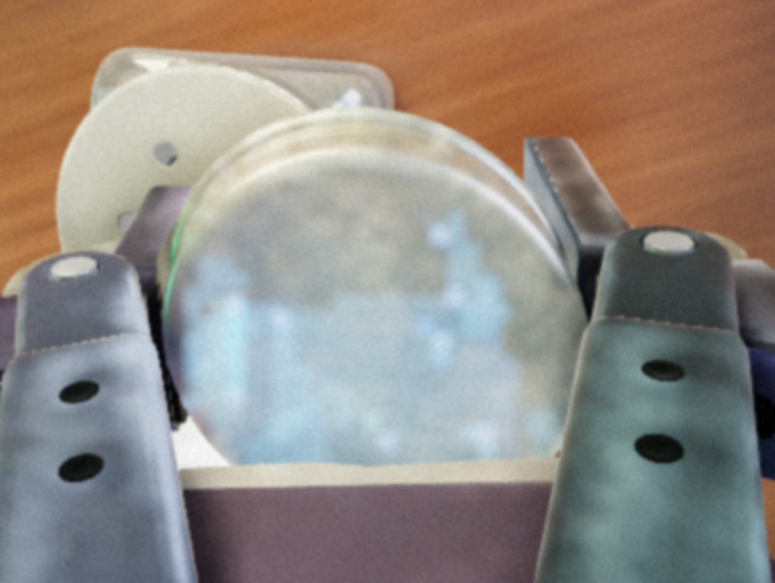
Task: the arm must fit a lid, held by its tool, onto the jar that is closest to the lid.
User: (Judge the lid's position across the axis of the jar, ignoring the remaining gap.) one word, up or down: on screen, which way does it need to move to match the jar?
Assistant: up
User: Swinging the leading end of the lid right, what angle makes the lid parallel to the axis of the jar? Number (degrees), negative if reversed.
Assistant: 4
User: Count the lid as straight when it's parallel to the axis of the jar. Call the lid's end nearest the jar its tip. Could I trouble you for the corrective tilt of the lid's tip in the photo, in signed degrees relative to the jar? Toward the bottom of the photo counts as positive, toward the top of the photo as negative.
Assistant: +13°
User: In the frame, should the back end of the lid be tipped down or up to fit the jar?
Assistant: up
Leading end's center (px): (370,304)
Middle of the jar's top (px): (210,230)
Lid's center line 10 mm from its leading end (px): (370,350)
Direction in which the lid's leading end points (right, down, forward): [0.05, -0.38, 0.93]
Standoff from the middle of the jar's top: 13 mm
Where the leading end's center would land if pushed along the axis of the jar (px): (376,276)
